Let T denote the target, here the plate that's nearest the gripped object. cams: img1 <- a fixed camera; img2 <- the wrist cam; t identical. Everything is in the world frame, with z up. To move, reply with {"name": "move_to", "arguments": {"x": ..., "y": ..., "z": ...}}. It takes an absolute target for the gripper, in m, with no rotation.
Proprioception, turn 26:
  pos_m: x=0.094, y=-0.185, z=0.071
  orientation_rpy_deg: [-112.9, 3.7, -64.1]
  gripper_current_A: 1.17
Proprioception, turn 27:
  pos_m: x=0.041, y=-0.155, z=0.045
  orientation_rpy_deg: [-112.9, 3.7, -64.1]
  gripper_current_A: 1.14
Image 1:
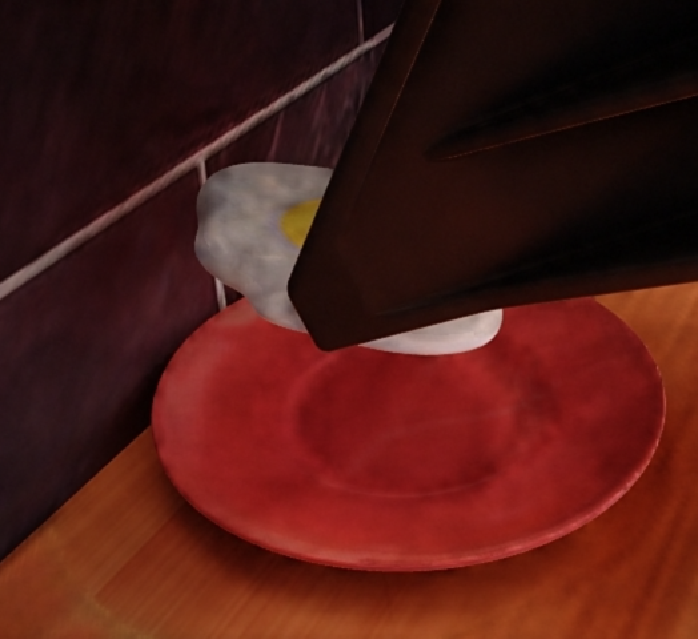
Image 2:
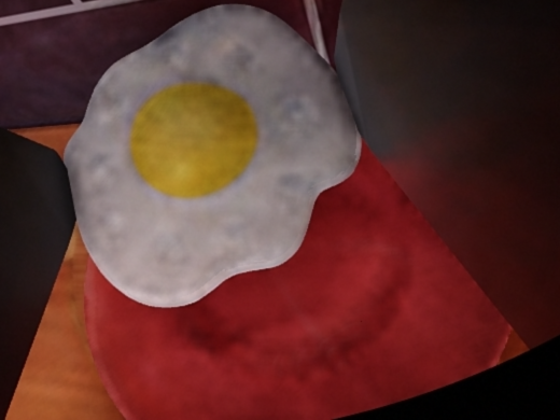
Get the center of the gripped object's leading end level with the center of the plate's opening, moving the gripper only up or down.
{"name": "move_to", "arguments": {"x": 0.041, "y": -0.155, "z": 0.017}}
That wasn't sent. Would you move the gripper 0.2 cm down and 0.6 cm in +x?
{"name": "move_to", "arguments": {"x": 0.047, "y": -0.155, "z": 0.043}}
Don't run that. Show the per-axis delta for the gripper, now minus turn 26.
x=-0.053, y=0.030, z=-0.026
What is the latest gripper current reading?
1.14 A
